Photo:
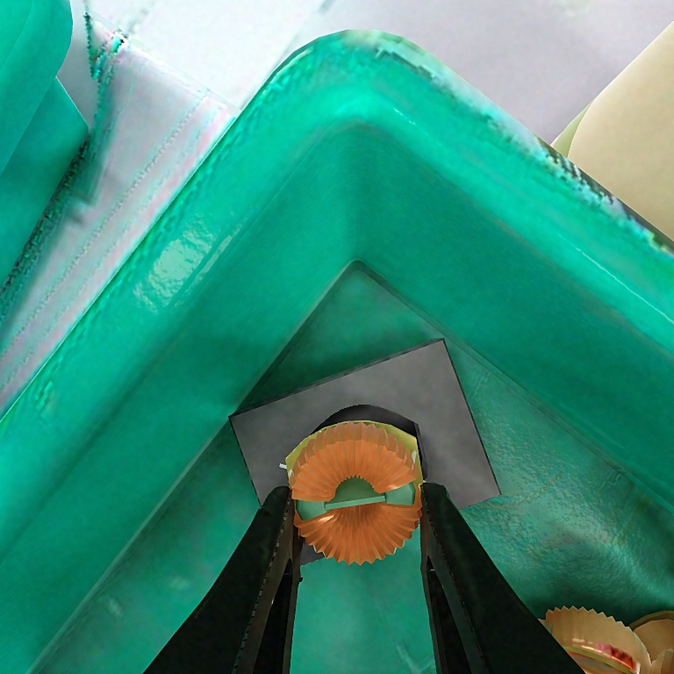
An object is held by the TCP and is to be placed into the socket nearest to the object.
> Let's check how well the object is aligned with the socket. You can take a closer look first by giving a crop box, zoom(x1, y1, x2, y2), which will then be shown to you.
zoom(240, 340, 500, 600)
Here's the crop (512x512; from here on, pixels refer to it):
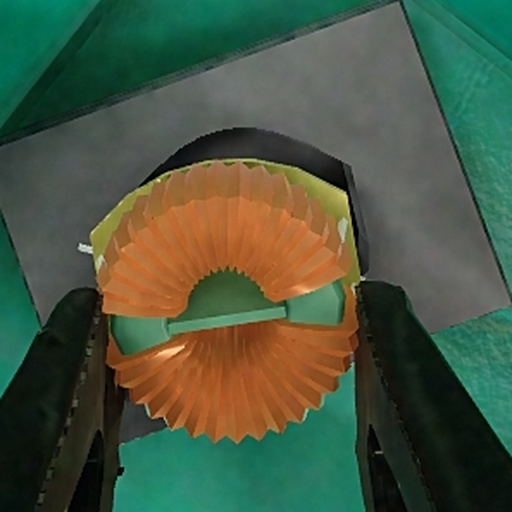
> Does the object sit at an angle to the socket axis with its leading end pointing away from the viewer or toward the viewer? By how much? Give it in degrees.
5° toward
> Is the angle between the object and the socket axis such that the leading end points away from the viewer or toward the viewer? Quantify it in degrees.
5° toward
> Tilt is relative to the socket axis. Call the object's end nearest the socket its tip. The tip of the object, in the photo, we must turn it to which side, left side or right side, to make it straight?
left
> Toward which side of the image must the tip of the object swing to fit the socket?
Left
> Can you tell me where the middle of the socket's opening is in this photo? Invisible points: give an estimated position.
(245, 236)
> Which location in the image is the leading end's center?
(224, 266)
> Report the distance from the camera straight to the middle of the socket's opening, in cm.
12.6 cm
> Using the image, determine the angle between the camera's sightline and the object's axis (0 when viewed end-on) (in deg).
22
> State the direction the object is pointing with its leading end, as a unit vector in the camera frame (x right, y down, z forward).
[0.05, -0.08, 1.00]
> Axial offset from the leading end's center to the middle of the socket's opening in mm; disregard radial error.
13.2 mm
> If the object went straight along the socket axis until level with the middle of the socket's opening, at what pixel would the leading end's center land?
(223, 238)
